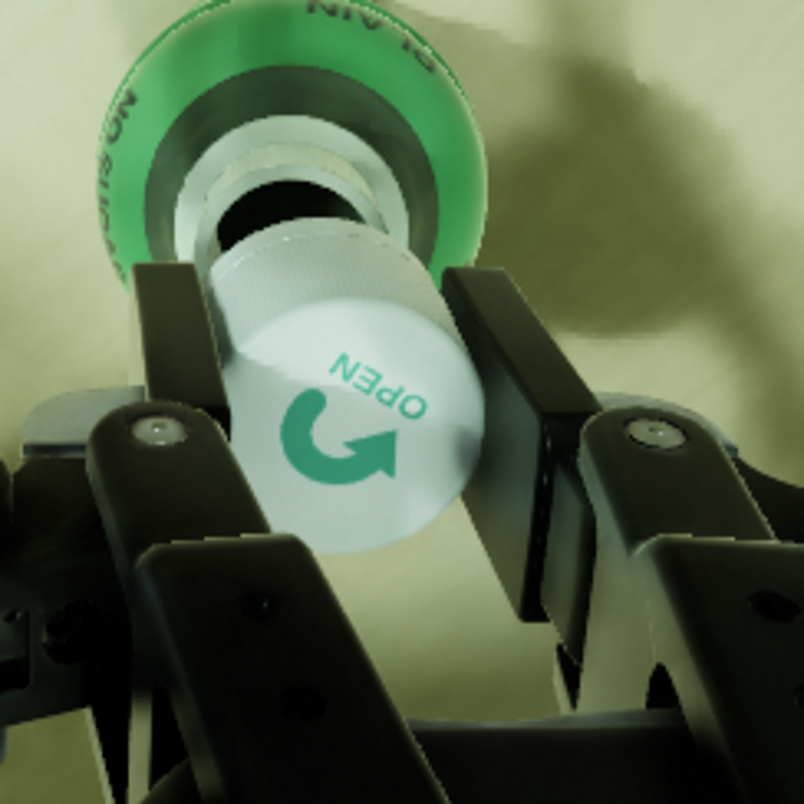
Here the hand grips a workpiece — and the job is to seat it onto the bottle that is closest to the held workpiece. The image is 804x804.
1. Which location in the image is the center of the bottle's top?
[292, 262]

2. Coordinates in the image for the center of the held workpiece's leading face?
[313, 340]

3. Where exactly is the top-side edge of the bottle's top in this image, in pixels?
[293, 162]

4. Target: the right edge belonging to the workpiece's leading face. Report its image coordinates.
[444, 335]

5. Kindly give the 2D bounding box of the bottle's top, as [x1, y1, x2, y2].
[193, 163, 393, 361]

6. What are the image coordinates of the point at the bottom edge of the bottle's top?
[291, 362]

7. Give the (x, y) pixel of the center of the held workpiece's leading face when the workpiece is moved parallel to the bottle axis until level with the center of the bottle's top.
[310, 309]

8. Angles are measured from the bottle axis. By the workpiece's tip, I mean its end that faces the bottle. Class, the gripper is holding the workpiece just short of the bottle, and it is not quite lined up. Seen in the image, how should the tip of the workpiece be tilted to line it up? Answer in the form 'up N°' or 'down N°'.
down 11°

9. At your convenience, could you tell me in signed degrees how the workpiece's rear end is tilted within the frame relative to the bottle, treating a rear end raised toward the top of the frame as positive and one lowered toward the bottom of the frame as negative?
-11°

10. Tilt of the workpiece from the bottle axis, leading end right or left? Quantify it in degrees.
Left, 8°

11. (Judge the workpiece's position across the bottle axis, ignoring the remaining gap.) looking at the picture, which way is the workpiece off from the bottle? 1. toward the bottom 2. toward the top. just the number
1

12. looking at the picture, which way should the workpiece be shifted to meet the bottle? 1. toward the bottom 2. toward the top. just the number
2
